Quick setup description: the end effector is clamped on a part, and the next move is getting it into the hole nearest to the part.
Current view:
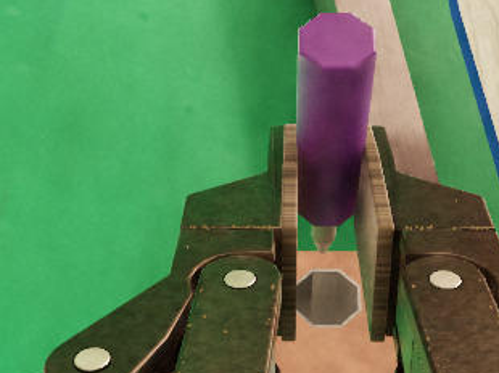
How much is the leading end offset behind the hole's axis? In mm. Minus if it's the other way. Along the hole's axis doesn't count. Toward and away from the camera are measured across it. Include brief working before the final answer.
Leading end at [322, 250], hole at [326, 297]
Gap along the axis ≈ 11.7 mm
Pushed straight in, it lands at [320, 283]
Its miss has a component of 13.3 px away from the viewer
Scale that way ≈ 4.18 px/mm
Offset = 13.3 / 4.18 = 3.2 mm
So: 3.2

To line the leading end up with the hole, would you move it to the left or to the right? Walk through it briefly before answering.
Leading end at [322, 250], hole at [326, 297]
Gap along the axis ≈ 11.7 mm
Pushed straight in, it lands at [320, 283]
Its miss has a component of 7.2 px to the left
Scale that way ≈ 4.99 px/mm
Offset = 7.2 / 4.99 = 1.4 mm
So: Right

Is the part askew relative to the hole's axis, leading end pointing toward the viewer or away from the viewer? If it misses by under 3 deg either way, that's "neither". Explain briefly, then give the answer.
If it were straight, the part would be seen about 36° from end-on
It's seen about 31° from end-on
Its back end leans 36 - 31 = 5° toward the viewer, so its leading end points away from the viewer
So: Away

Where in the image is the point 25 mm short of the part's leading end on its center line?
[327, 175]

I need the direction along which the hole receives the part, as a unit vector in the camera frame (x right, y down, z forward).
[-0.01, 0.61, 0.79]

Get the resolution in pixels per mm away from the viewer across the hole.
4.2

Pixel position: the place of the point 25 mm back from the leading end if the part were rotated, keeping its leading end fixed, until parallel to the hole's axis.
[327, 165]
